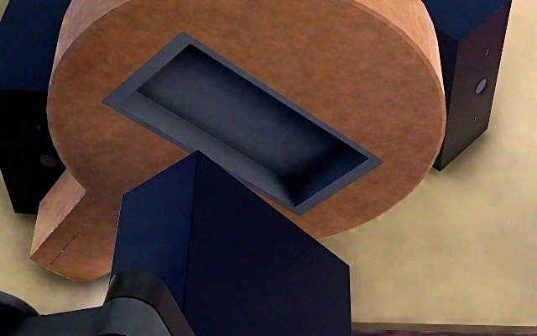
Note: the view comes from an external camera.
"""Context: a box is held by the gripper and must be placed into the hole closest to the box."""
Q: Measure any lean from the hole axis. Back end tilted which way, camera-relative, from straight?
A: Toward the camera.

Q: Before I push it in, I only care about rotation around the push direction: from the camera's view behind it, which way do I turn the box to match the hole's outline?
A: Counterclockwise

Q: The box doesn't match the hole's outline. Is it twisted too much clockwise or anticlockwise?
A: clockwise

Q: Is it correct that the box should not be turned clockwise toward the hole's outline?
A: Yes

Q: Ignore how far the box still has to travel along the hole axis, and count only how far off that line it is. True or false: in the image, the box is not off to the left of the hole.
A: False

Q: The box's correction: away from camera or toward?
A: Toward the camera.

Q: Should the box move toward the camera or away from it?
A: toward

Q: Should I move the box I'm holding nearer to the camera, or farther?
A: I should move it nearer.
